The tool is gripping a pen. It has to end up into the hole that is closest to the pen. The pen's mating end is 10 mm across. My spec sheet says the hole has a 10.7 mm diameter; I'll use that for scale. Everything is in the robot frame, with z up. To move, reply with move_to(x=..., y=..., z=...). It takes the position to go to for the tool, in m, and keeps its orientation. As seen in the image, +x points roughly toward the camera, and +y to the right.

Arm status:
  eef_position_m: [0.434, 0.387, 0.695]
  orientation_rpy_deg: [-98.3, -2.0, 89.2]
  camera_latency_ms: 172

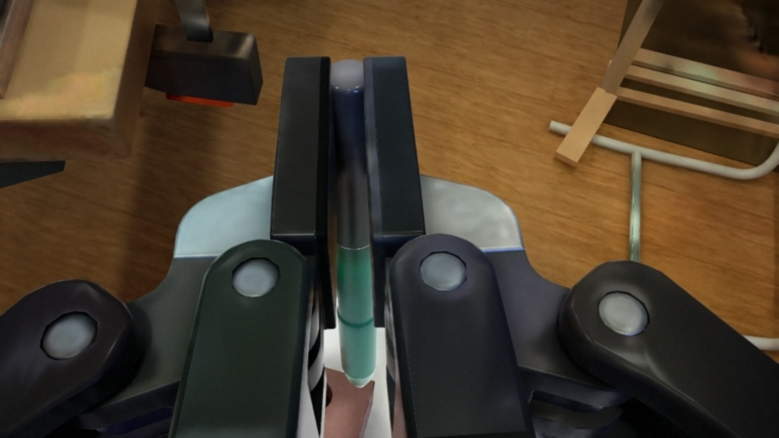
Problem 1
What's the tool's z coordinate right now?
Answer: 0.695

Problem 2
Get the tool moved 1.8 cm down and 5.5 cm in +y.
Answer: move_to(x=0.434, y=0.442, z=0.677)

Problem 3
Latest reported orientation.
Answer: [-98.3, -2.0, 89.2]
